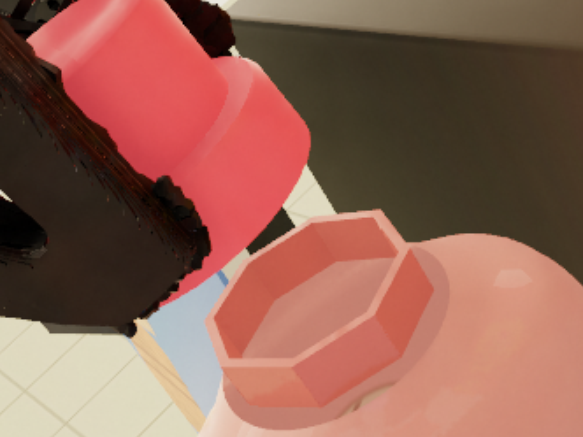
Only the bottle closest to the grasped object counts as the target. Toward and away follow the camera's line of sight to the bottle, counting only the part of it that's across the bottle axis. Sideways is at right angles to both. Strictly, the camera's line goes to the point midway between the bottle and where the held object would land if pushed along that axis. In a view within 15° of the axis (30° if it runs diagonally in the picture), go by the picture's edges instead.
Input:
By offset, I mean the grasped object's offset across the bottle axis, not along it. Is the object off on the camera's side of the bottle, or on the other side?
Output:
the other side
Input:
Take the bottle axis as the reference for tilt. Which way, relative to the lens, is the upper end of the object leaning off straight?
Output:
Away from the lens
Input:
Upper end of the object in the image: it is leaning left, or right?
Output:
left
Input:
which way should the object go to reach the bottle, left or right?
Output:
right
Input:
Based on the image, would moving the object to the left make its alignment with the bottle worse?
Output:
Yes
